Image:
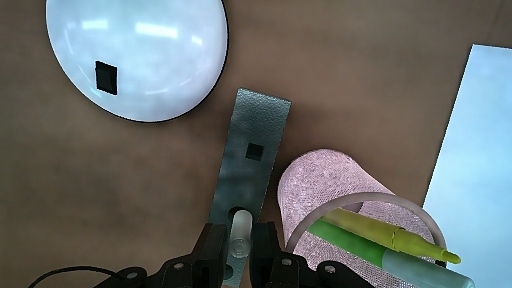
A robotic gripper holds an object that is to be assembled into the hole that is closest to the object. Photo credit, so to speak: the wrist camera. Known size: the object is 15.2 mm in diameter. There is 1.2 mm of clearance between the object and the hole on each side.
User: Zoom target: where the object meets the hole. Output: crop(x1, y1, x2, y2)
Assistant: crop(200, 180, 300, 280)
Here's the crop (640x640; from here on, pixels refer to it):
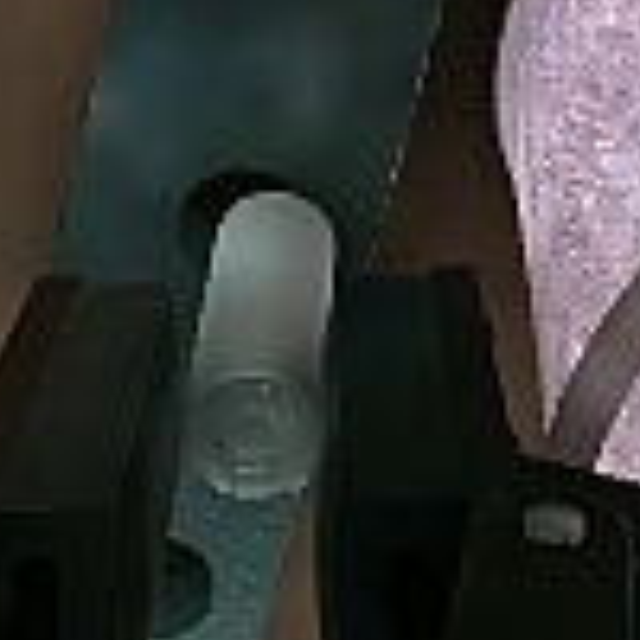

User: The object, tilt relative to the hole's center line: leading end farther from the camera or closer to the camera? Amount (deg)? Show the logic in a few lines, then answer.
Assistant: Leading end at [275, 243]
30 mm back along its center line: [258, 388]
If it were straight, that would be at [253, 392]
The difference has a component of 4.2 px closer to the camera
At about 7.96 px/mm, that's 4.2 / 7.96 = 0.5 mm
Its rear end leans asin(0.5 / 30) = 1° that way, so its leading end points farther from the camera
So: 1° farther

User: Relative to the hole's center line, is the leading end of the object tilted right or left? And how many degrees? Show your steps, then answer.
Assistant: Leading end at [275, 243]
30 mm back along its center line: [258, 388]
If it were straight, that would be at [253, 392]
The difference has a component of 3.9 px right
At about 9.12 px/mm, that's 3.9 / 9.12 = 0.4 mm
Its rear end leans asin(0.4 / 30) = 1° that way, so its leading end points left
So: 1° left
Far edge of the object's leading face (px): [266, 296]
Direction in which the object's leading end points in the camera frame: [0.01, -0.22, 0.97]
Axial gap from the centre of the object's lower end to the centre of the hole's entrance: 2.6 mm
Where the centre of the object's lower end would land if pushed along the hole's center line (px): [276, 233]
